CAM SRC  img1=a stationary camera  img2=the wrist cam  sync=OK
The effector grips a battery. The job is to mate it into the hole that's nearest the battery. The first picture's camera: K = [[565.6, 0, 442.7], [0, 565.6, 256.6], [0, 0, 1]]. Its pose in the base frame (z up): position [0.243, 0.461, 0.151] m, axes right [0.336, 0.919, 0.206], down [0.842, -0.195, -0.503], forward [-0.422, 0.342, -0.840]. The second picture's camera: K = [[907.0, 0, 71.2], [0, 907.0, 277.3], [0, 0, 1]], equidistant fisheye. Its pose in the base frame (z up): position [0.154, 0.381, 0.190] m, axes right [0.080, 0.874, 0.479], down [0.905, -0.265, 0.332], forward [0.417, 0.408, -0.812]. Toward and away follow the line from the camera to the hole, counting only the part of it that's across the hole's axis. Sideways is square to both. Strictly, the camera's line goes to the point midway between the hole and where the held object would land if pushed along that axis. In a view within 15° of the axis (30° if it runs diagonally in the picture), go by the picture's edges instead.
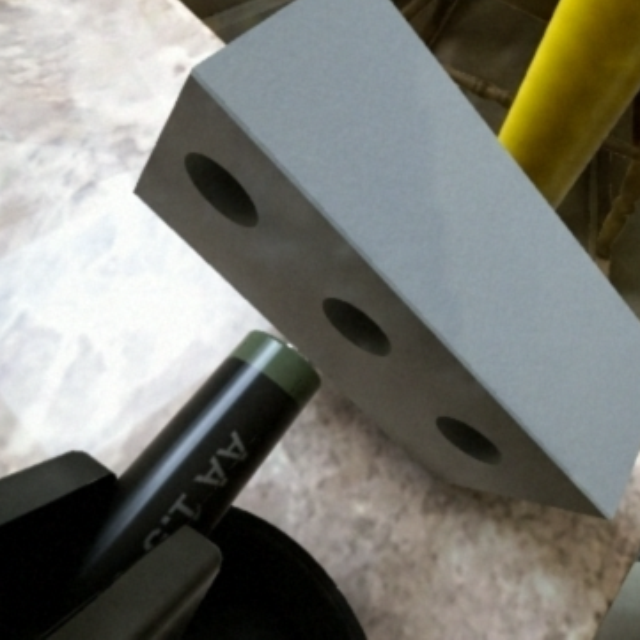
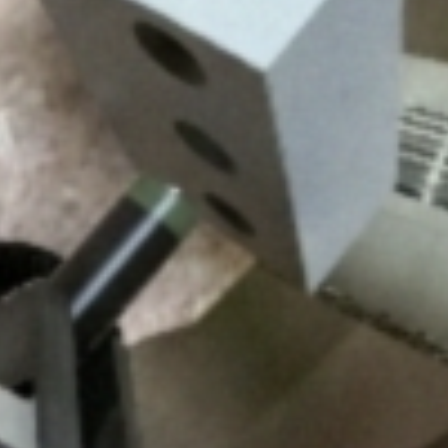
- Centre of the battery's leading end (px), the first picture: (291, 351)
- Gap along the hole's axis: 12 mm
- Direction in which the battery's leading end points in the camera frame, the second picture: [0.64, -0.77, 0.03]
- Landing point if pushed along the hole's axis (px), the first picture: (339, 297)
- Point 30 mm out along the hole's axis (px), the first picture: (237, 472)
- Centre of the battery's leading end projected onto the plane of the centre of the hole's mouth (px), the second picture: (215, 140)
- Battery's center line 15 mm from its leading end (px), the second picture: (120, 255)
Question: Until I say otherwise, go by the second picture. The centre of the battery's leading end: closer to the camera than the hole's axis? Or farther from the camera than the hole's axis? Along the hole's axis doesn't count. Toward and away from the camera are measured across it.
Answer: Closer
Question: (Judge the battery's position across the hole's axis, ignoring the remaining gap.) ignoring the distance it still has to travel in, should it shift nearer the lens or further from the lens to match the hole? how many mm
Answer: further from the lens, 8 mm
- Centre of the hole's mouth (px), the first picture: (356, 327)
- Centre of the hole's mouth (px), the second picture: (204, 147)
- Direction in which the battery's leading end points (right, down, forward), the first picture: [0.51, -0.70, 0.51]
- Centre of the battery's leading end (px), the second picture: (173, 191)
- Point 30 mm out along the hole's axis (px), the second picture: (104, 267)
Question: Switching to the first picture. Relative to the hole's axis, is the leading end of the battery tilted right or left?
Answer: Left
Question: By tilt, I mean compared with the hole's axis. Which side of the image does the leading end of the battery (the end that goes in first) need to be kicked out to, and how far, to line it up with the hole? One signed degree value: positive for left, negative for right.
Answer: -1.6°
